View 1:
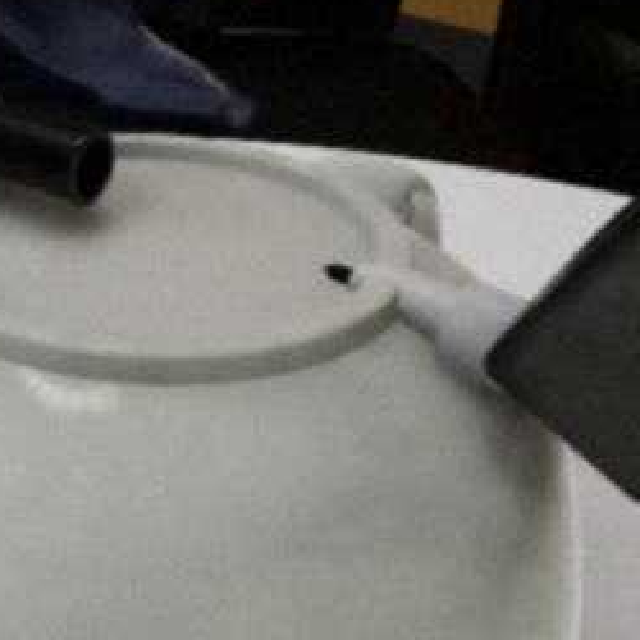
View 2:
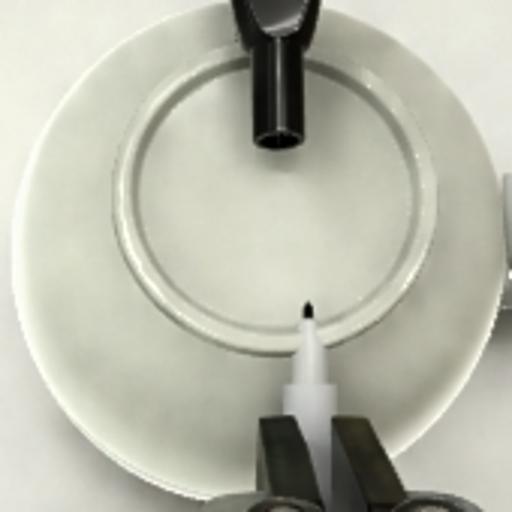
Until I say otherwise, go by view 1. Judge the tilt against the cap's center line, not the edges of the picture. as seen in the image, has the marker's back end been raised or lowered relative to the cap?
it's been lowered.

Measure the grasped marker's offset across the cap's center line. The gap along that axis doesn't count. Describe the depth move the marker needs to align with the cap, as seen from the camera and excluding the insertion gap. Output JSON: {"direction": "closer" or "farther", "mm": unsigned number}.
{"direction": "closer", "mm": 8.0}

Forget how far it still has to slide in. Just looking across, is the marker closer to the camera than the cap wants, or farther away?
farther away

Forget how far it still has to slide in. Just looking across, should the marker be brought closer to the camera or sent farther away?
closer

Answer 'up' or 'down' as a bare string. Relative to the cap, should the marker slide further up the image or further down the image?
up

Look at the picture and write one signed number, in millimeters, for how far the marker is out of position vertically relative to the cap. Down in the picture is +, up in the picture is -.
+3.4 mm

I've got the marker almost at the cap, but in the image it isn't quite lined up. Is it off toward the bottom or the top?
bottom
